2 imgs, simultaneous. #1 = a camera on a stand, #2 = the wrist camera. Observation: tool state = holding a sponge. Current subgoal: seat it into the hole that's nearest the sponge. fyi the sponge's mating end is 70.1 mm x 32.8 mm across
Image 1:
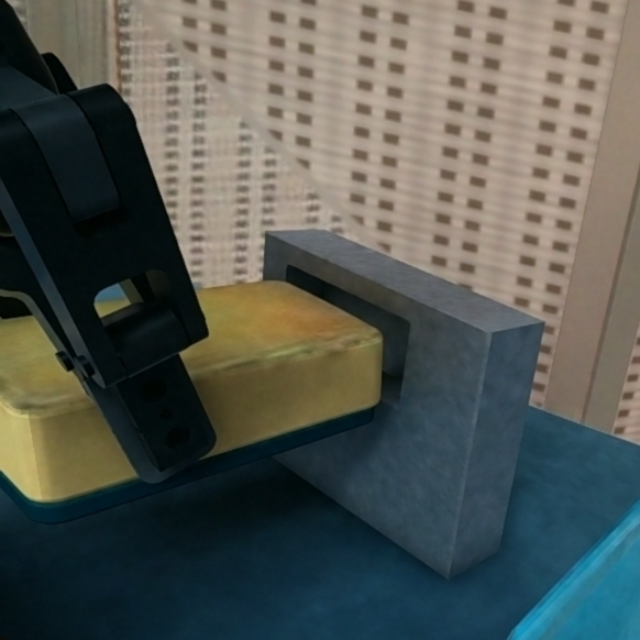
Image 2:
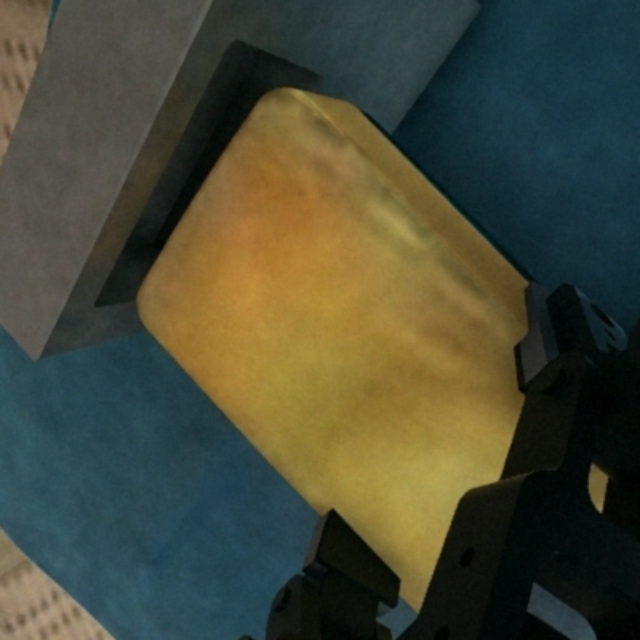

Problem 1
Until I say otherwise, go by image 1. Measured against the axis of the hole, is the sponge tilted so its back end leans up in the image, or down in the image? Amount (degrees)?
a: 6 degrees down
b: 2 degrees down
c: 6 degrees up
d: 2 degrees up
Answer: b
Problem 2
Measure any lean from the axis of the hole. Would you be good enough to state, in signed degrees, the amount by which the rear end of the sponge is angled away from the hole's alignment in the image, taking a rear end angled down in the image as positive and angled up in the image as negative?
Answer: +2°
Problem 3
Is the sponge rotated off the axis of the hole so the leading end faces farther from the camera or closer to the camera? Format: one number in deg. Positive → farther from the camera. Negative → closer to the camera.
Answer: -4
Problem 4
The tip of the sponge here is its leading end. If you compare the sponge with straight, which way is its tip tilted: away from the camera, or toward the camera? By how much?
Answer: Toward the camera, 4 degrees
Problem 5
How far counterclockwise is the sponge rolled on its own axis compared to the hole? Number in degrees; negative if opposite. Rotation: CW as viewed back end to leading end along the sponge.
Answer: 1
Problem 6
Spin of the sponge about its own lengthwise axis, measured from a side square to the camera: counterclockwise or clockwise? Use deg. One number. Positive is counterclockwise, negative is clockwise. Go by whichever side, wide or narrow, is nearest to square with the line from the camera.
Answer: -27
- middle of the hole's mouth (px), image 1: (340, 333)
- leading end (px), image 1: (332, 344)
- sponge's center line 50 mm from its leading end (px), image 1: (200, 372)
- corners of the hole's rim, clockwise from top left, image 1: (286, 262), (410, 321), (398, 410), (280, 343)
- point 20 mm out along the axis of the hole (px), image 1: (294, 341)
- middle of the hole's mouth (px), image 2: (209, 192)
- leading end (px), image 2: (233, 199)
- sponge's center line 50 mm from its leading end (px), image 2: (375, 347)
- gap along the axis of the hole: 0.004 m
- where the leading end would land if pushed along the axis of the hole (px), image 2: (221, 187)
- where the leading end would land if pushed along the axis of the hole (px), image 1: (342, 342)
